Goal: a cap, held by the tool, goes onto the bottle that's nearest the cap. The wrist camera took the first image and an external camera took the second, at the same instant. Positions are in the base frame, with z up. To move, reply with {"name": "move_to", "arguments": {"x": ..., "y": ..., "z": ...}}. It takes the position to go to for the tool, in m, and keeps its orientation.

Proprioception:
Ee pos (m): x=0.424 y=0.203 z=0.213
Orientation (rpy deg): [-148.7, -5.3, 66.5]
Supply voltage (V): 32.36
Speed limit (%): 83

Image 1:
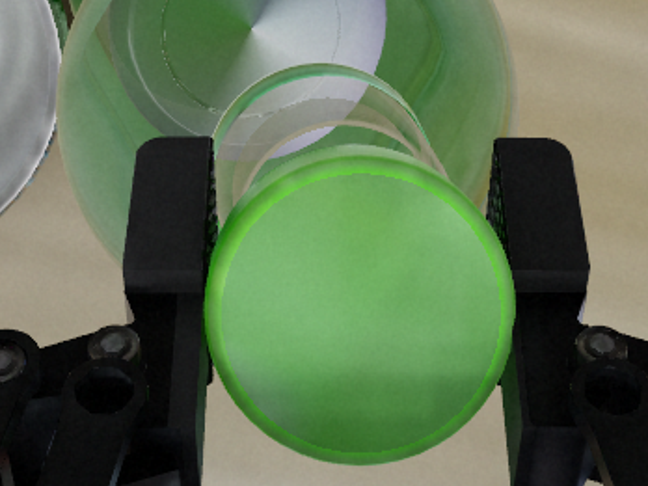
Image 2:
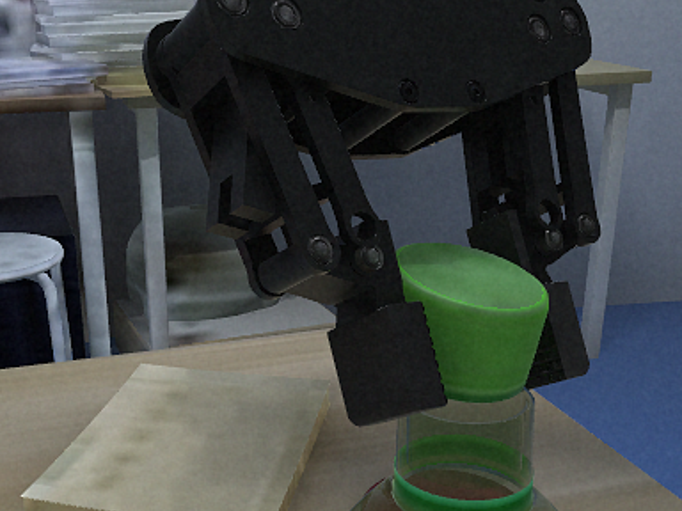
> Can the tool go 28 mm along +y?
{"name": "move_to", "arguments": {"x": 0.424, "y": 0.231, "z": 0.213}}
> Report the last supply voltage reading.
32.36 V
